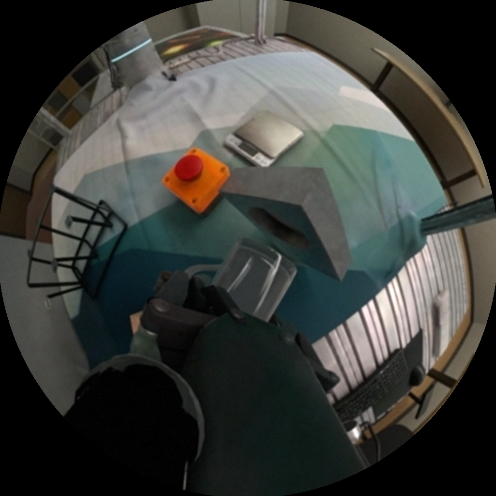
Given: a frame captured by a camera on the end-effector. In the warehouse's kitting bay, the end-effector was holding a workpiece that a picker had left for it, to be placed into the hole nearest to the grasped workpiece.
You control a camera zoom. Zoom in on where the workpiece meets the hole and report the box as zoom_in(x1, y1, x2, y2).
zoom_in(200, 210, 340, 350)
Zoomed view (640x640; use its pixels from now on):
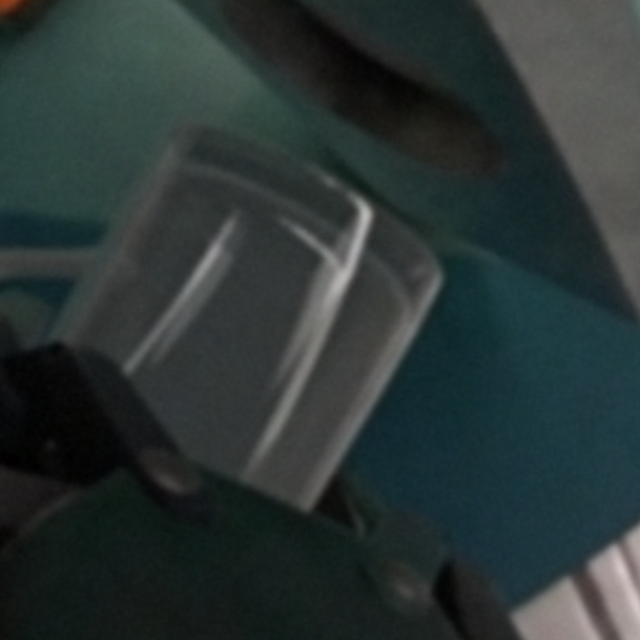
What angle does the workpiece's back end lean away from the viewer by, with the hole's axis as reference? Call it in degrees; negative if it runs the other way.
-8
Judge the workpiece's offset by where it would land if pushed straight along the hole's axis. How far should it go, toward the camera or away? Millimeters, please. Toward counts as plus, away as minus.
+15 mm
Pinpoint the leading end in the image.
(304, 207)
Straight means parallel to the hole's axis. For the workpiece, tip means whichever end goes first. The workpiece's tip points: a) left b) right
a
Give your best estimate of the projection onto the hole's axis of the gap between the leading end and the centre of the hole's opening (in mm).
26 mm
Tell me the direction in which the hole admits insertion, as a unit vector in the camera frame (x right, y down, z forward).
[0.54, -0.84, 0.07]
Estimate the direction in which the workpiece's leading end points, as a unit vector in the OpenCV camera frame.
[0.50, -0.84, 0.21]
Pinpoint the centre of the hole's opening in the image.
(359, 88)
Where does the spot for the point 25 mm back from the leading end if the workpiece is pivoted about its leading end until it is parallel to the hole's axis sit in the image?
(244, 300)
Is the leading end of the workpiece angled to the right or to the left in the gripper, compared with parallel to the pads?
right
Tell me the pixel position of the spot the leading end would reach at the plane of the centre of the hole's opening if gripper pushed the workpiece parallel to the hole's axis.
(364, 111)
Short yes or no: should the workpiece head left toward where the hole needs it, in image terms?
Yes
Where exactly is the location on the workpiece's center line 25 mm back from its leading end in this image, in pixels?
(249, 302)
